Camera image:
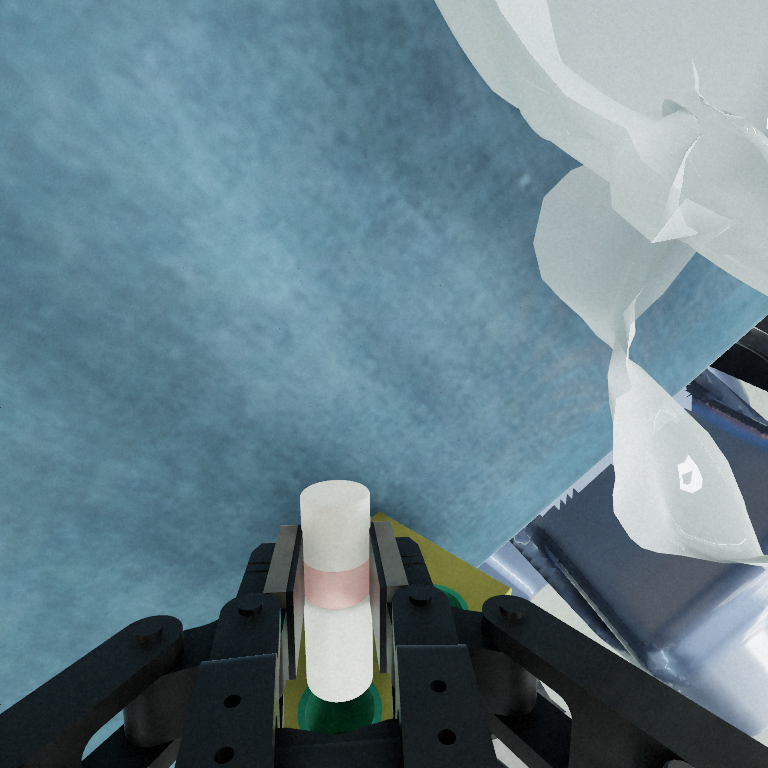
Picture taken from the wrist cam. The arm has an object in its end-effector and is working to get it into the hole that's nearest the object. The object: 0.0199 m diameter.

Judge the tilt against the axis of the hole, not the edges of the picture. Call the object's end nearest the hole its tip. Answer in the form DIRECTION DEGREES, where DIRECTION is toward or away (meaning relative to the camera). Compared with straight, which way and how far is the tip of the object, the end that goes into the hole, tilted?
toward 14
